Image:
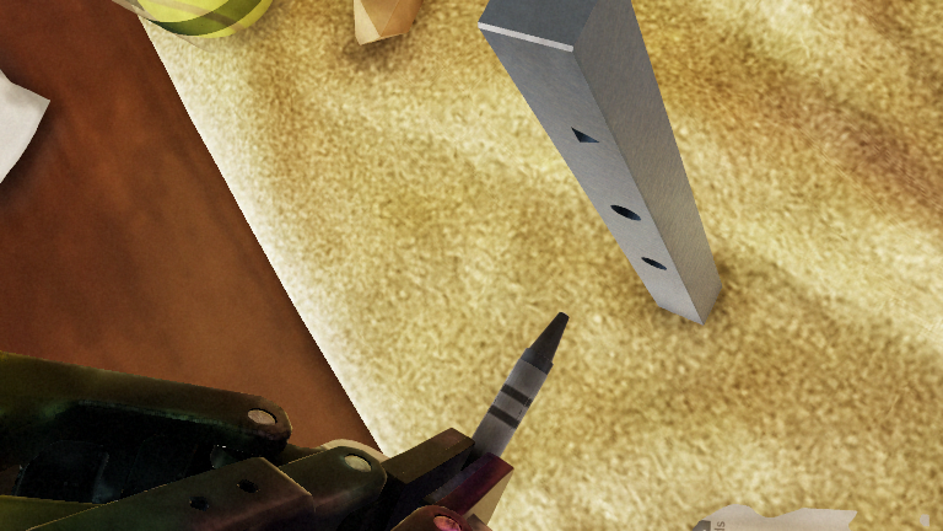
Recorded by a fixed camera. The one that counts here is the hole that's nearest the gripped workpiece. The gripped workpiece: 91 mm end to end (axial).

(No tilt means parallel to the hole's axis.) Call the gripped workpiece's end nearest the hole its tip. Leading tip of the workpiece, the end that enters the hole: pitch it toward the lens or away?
Toward the lens

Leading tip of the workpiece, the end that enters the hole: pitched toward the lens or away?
Away

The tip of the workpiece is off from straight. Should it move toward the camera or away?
toward

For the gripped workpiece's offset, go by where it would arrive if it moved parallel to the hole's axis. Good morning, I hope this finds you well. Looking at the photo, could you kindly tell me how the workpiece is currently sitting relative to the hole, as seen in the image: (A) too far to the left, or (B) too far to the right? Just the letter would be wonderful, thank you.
A

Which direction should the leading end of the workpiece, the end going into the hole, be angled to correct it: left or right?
left

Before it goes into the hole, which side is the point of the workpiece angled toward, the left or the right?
It's angled toward the right.

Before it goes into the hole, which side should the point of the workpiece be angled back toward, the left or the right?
It should be angled back toward the left.
